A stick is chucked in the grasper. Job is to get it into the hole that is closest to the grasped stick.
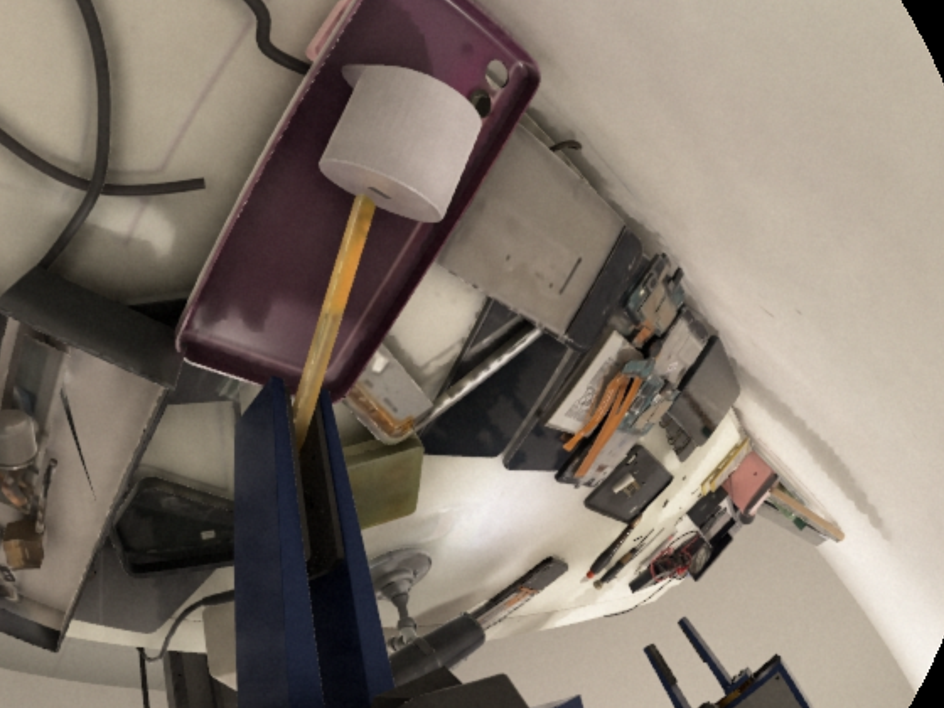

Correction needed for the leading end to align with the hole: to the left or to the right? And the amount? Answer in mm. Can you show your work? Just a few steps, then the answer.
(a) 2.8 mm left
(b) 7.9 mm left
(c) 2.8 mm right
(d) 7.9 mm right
Leading end at (366, 197), hole at (379, 193)
Gap along the axis ≈ 1.5 mm
Pushed straight in, it lands at (368, 192)
Its miss has a component of 10.1 px to the left
Scale that way ≈ 3.55 px/mm
Offset = 10.1 / 3.55 = 2.8 mm
Answer: c
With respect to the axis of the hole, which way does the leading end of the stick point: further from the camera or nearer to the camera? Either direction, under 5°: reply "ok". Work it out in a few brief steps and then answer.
If it were straight, the stick would be seen about 78° from end-on
It's seen about 71° from end-on
Its tail end leans 78 - 71 = 7° nearer to the camera, so its leading end points further from the camera
Answer: Further
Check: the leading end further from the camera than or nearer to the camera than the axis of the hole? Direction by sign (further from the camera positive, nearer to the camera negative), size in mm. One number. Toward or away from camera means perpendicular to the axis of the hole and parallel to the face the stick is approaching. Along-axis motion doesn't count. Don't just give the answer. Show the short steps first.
Leading end at (366, 197), hole at (379, 193)
Gap along the axis ≈ 1.5 mm
Pushed straight in, it lands at (368, 192)
Its miss has a component of 4.4 px further from the camera
Scale that way ≈ 0.78 px/mm
Offset = 4.4 / 0.78 = 5.6 mm
Answer: 5.6
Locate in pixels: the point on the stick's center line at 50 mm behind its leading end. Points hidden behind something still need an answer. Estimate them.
(315, 363)
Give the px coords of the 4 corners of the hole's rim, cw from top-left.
(366, 186), (373, 187), (393, 199), (386, 198)
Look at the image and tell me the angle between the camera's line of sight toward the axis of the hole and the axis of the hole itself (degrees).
77°
